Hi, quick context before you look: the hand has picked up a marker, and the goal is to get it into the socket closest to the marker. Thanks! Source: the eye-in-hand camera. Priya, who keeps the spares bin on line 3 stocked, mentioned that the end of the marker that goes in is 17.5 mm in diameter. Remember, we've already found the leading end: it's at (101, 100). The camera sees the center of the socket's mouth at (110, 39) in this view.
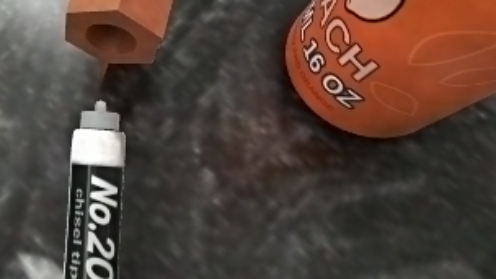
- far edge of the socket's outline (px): (107, 51)
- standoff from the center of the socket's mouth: 23 mm
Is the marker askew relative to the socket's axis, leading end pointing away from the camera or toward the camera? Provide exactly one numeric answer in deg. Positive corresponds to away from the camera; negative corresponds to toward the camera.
-15
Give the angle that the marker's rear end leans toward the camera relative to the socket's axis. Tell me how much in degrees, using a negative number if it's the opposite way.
-15
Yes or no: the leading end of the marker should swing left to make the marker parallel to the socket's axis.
no
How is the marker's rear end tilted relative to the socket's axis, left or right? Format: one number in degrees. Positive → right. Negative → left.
13
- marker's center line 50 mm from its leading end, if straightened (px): (57, 251)
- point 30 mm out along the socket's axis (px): (87, 117)
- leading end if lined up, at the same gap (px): (93, 98)
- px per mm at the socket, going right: 2.9
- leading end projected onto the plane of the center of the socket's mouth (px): (118, 41)
